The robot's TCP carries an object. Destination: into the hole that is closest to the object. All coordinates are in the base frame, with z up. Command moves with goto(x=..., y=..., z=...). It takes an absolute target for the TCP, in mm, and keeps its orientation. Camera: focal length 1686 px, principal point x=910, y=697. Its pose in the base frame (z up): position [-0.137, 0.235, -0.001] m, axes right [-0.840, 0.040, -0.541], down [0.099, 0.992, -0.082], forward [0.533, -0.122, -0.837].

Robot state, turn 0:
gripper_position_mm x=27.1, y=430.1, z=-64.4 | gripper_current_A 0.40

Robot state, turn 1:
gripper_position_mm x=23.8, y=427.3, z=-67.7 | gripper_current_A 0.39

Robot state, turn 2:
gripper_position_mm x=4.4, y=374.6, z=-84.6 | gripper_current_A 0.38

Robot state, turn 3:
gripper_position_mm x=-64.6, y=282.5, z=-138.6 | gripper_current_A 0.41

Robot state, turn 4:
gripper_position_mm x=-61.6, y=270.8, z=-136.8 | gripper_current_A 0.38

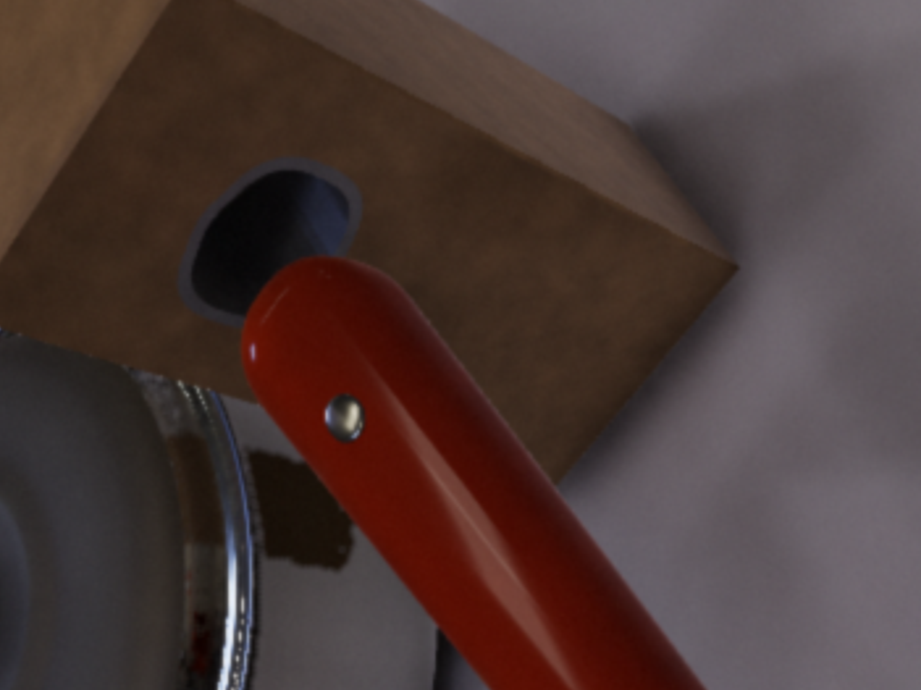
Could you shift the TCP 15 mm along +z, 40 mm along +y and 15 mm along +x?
goto(x=-46.6, y=310.8, z=-121.8)
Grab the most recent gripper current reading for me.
0.38 A
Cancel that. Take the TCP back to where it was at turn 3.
goto(x=-64.6, y=282.5, z=-138.6)
